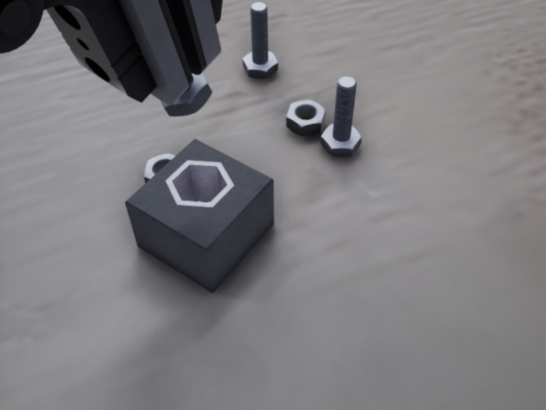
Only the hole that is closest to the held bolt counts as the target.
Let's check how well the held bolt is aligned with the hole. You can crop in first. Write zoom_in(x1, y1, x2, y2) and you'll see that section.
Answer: zoom_in(120, 70, 310, 260)
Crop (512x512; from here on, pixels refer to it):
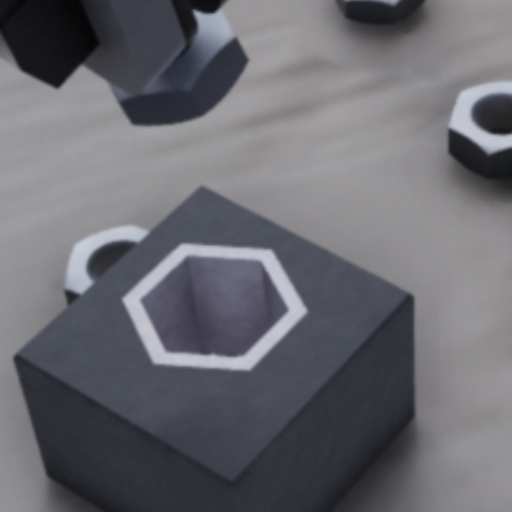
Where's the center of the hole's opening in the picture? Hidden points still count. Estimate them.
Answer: (214, 305)
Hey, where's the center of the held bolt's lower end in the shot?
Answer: (181, 74)
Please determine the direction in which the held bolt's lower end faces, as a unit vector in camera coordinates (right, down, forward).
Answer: [0.28, 0.54, 0.80]
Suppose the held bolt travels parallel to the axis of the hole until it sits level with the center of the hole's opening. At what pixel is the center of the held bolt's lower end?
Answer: (213, 302)
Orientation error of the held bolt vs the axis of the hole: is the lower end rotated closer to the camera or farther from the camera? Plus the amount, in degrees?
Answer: farther, 3°
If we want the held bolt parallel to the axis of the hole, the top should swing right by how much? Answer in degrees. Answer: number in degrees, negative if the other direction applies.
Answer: 16
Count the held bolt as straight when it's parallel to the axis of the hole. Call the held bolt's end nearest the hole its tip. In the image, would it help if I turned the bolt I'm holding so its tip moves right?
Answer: No
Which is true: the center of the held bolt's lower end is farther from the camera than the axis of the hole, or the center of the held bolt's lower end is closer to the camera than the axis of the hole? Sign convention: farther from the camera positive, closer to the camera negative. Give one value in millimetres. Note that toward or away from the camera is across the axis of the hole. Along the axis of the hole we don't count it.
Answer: 0.4
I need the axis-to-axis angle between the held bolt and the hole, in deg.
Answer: 17°
